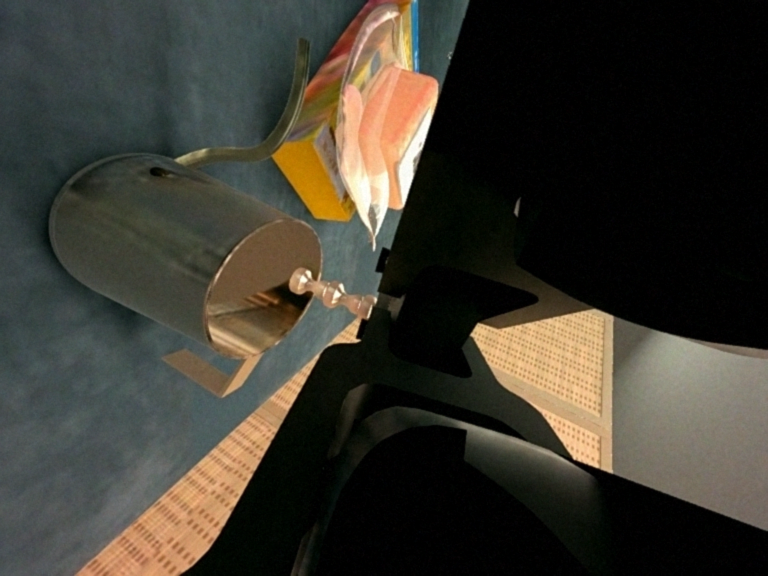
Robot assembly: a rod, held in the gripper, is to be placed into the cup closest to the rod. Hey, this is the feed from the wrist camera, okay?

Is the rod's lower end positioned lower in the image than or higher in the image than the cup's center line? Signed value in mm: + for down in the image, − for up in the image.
-8
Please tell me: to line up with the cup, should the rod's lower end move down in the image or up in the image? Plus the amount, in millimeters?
8 mm down
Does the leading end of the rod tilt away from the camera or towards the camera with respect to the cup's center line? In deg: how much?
6 degrees towards
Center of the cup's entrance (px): (277, 290)
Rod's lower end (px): (296, 279)
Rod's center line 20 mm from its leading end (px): (336, 295)
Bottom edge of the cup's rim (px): (240, 356)
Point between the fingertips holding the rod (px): (397, 329)
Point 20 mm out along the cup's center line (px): (314, 309)
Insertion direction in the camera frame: [-0.88, -0.39, 0.26]
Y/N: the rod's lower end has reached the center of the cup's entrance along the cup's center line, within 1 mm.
No
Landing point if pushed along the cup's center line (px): (286, 274)
